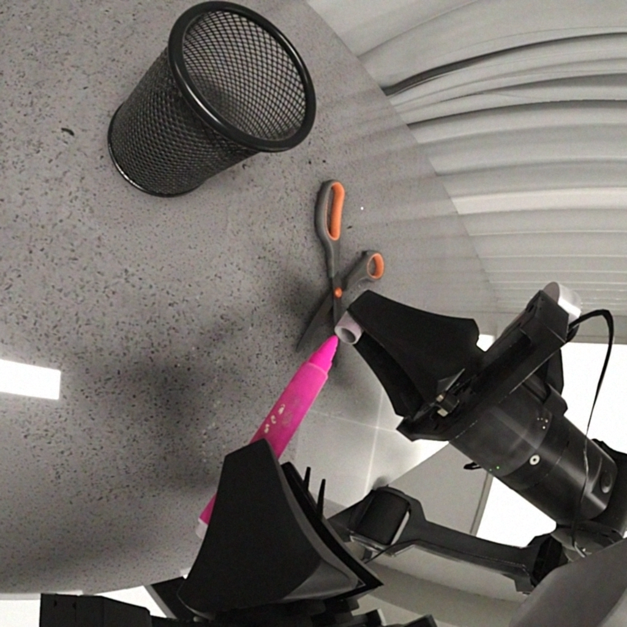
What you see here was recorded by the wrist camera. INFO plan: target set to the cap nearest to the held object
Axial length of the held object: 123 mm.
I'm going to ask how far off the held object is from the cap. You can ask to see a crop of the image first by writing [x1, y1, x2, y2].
[300, 300, 400, 400]
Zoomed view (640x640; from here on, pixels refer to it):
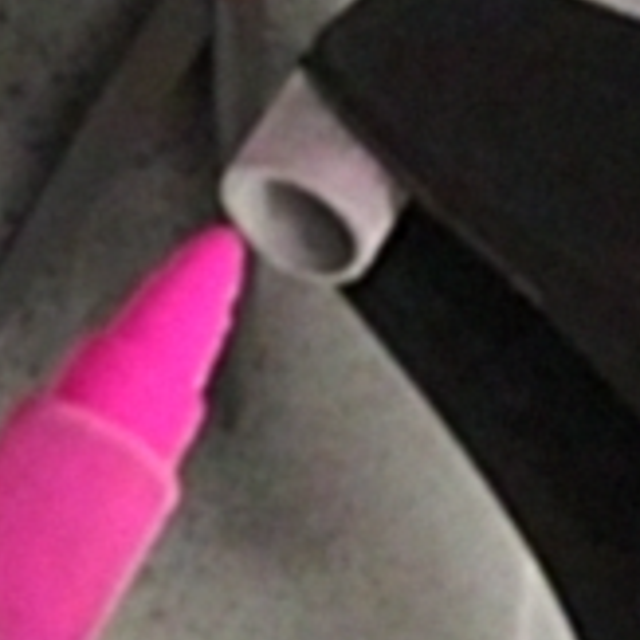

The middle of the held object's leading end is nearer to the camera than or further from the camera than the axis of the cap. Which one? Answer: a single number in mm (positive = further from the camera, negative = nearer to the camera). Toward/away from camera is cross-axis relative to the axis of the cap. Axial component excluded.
-3.9

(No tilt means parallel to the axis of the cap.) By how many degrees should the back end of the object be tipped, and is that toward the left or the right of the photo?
2°, toward the left.

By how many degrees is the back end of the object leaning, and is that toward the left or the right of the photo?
2°, toward the right.
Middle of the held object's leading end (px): (229, 232)
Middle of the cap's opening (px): (296, 226)
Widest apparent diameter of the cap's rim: 138 px
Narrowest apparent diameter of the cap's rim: 75 px
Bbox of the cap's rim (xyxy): [235, 176, 358, 274]
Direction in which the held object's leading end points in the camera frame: [0.47, -0.68, 0.57]
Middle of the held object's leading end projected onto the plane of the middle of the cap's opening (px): (265, 178)
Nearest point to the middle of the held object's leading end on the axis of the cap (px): (261, 280)
